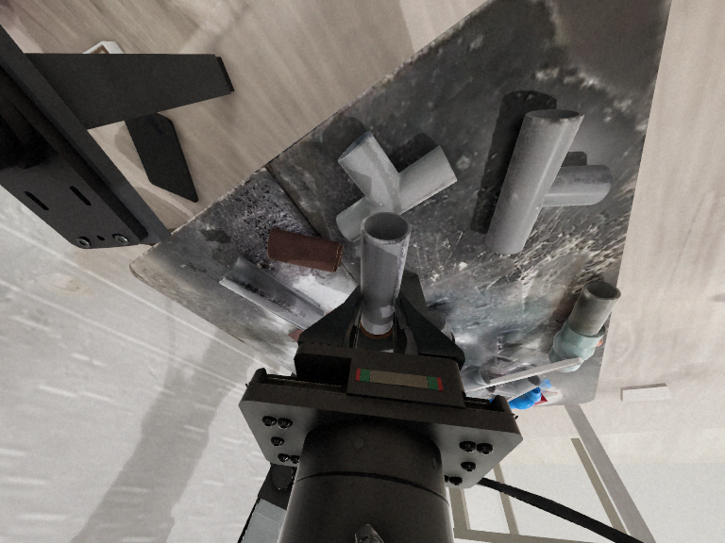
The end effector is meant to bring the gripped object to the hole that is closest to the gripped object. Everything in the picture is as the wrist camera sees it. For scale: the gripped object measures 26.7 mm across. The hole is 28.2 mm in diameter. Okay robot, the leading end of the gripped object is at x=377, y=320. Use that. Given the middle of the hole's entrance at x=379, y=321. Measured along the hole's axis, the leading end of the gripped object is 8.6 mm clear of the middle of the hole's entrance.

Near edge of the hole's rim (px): x=383, y=334
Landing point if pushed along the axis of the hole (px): x=379, y=325
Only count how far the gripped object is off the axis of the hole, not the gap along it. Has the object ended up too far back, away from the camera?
No
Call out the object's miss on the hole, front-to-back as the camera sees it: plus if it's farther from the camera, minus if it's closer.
-5 mm
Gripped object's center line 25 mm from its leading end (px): x=378, y=303
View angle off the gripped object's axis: 31°
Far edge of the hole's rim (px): x=375, y=309
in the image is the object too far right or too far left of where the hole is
too far left
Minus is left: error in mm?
-1 mm
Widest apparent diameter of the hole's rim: 32 px
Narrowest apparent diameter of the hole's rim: 26 px
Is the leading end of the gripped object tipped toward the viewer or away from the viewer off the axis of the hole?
Away
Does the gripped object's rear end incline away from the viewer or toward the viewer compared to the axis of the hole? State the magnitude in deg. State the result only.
9° toward
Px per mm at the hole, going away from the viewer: 0.9
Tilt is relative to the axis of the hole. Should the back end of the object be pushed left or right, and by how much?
Left, 13°
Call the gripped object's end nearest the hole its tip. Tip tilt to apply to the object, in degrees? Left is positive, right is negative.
-13°
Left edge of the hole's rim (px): x=363, y=326
